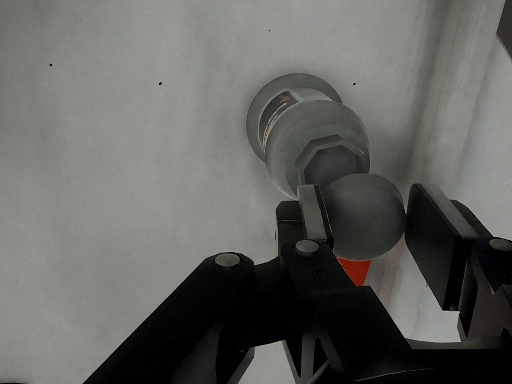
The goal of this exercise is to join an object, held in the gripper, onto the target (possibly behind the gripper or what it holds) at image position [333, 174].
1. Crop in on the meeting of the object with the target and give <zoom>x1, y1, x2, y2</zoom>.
<zoom>260, 100, 460, 300</zoom>
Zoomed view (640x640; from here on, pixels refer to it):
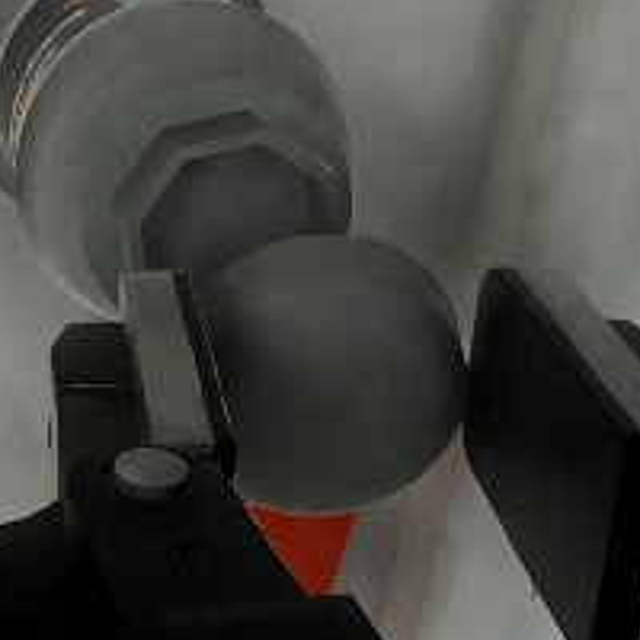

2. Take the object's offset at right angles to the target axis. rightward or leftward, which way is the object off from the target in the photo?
rightward

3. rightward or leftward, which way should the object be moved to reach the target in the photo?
leftward

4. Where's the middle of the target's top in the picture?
(236, 239)

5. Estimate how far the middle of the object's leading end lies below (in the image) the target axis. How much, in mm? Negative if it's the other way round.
10.8

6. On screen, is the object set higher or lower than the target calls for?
lower

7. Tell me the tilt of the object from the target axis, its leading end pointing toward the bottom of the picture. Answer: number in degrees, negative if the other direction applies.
-10

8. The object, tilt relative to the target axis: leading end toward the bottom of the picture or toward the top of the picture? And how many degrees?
10 deg up

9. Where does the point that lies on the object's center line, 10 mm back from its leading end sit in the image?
(331, 418)

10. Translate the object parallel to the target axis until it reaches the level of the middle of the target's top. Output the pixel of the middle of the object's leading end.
(292, 332)

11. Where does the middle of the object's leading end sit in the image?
(312, 360)

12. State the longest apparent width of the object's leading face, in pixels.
295

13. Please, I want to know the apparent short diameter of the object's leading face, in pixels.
235

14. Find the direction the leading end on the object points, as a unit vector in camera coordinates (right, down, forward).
[-0.02, -0.54, 0.84]

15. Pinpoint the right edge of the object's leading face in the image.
(457, 361)

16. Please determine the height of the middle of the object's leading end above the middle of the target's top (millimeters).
7.3
